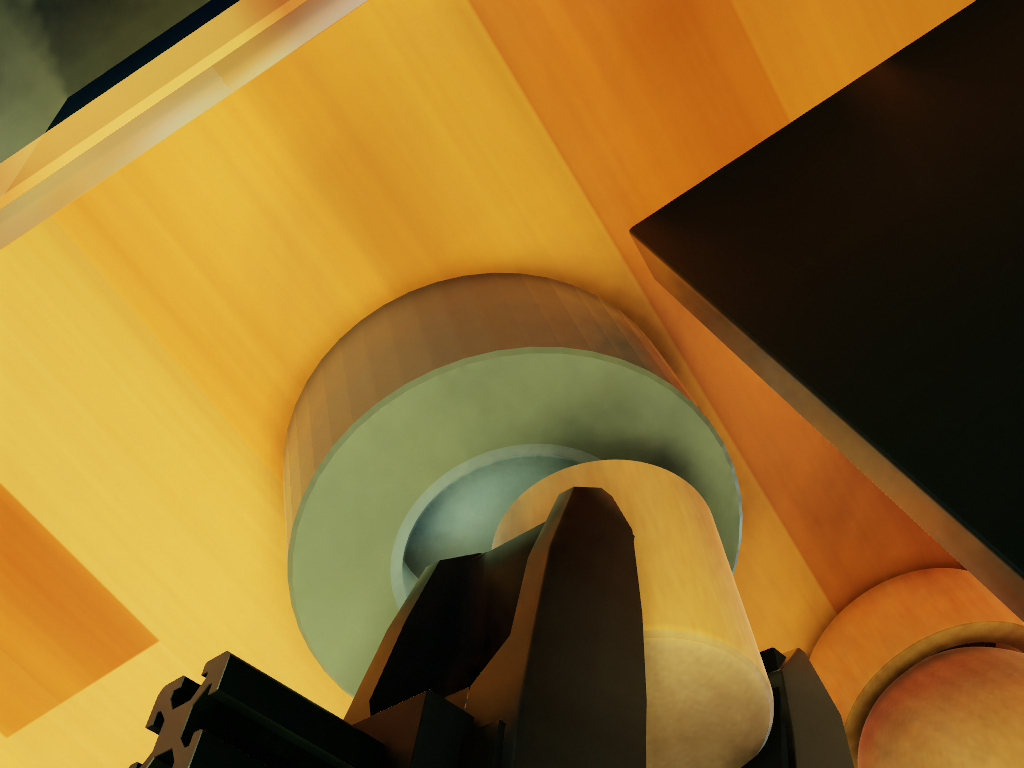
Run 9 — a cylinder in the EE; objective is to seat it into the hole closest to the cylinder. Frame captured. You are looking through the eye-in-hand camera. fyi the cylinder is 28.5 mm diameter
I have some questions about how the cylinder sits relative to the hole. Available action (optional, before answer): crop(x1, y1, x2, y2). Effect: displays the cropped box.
crop(280, 188, 860, 768)
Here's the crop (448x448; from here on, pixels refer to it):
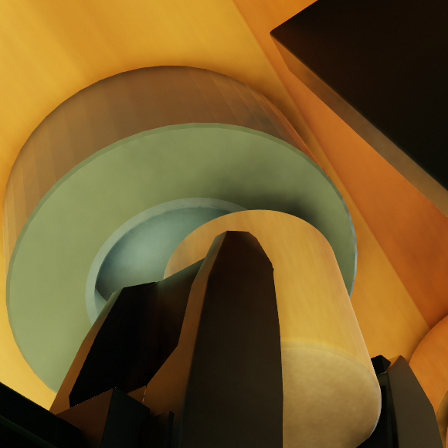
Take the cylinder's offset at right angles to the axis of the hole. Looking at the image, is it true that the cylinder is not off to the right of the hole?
No
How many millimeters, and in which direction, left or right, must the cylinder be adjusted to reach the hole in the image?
10.1 mm, left
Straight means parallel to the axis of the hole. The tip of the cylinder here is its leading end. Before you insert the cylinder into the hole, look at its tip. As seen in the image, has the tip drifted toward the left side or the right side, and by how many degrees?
The right side, 8.3 degrees
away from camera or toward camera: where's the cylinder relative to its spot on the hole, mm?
toward camera, 2.0 mm
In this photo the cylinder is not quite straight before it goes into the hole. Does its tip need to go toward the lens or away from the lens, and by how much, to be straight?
Away from the lens, 4.0°
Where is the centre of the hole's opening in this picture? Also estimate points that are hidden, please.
[187, 288]
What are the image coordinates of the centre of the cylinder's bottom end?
[250, 280]
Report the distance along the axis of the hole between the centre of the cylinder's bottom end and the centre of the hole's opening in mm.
7.5 mm
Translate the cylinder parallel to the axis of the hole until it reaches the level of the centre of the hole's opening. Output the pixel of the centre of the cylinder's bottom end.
[239, 256]
